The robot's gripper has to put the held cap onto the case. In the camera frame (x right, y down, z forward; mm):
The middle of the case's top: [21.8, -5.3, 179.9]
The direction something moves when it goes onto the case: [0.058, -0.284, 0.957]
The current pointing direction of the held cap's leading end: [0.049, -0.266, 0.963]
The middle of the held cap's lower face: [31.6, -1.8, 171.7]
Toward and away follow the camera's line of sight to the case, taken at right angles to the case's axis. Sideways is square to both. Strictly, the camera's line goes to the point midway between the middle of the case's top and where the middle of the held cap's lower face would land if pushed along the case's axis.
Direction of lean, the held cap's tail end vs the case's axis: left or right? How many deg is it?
right, 1 degree
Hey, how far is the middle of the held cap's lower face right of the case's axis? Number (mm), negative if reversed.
9.4
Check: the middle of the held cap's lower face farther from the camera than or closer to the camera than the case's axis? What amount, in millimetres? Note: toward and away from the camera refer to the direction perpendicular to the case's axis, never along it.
farther, 4.5 mm
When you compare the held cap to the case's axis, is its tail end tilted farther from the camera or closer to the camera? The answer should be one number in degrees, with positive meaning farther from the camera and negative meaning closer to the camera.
-1
